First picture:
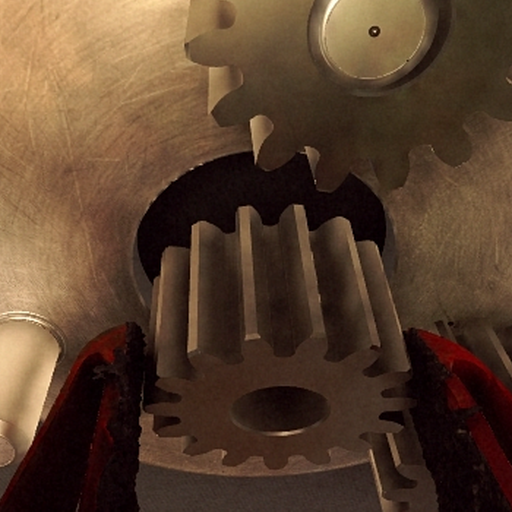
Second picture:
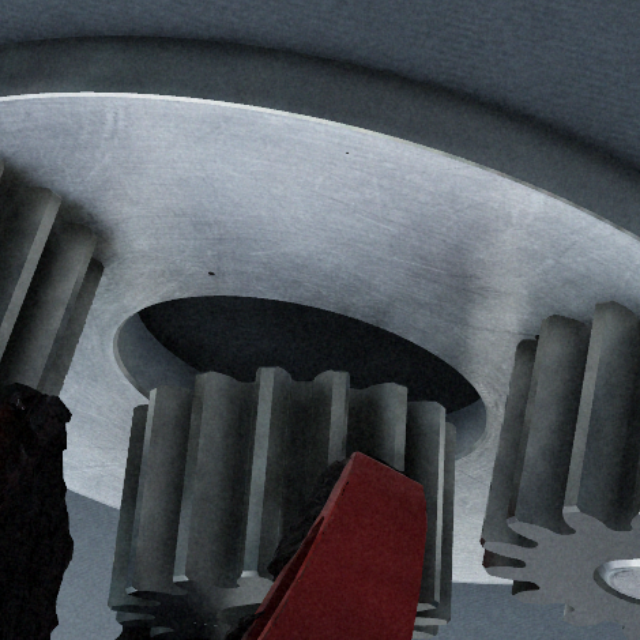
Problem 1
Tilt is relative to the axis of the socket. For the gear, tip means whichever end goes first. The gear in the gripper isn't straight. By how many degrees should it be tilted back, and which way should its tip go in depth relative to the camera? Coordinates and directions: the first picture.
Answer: 10.4°, tip away from the camera
